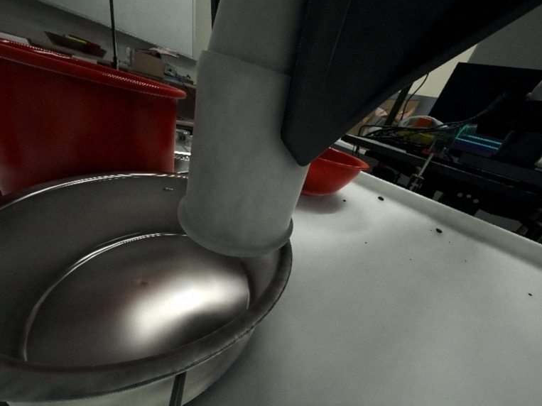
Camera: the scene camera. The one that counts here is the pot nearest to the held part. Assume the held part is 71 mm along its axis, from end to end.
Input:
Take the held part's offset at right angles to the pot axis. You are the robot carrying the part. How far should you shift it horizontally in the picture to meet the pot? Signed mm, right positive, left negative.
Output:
-26.3 mm
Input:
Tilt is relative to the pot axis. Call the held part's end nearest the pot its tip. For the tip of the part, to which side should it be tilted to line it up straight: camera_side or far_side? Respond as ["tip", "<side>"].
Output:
["tip", "camera_side"]
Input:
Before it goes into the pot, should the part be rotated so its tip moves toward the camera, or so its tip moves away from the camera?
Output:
It should be rotated so its tip moves toward the camera.
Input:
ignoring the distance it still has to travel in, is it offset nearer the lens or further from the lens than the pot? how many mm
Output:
further from the lens, 2.1 mm
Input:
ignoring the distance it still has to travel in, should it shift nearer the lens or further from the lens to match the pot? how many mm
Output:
nearer the lens, 2.1 mm
